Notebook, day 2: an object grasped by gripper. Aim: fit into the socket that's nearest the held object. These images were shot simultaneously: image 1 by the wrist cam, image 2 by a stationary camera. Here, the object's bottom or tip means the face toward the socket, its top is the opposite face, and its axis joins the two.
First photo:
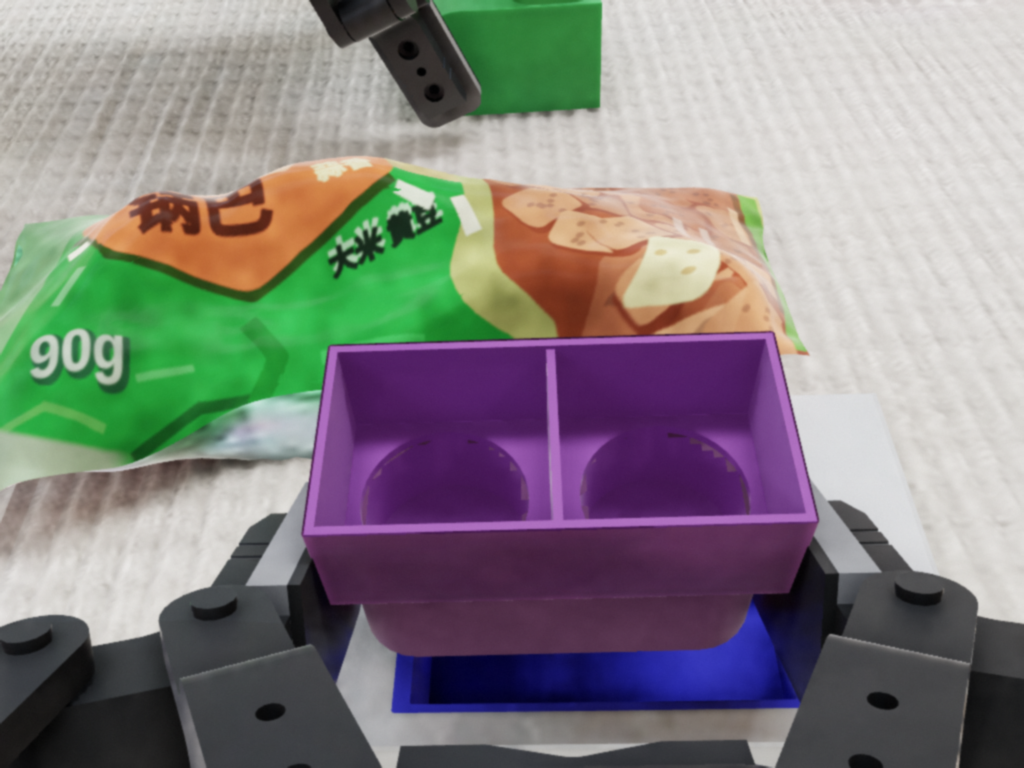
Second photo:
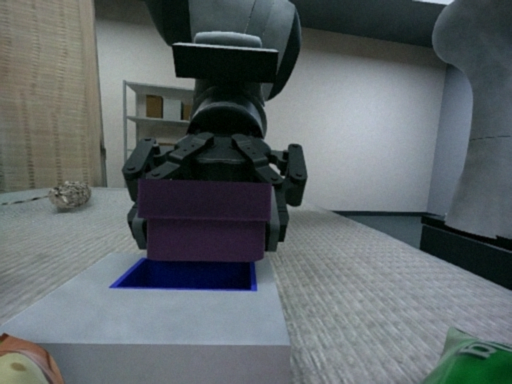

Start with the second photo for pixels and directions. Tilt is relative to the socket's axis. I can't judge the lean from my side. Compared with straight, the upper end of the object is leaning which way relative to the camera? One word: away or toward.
away

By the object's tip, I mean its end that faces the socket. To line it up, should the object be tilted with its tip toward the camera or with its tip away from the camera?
Tilt it 6° with its tip away from the camera.

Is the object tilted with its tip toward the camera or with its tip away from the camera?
It's tilted 6° with its tip toward the camera.

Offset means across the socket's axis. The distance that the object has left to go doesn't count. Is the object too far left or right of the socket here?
right

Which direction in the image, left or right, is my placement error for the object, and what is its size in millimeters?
Right, 8.3 mm

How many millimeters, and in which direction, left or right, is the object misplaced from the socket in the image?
8.3 mm, right

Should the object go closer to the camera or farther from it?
Farther
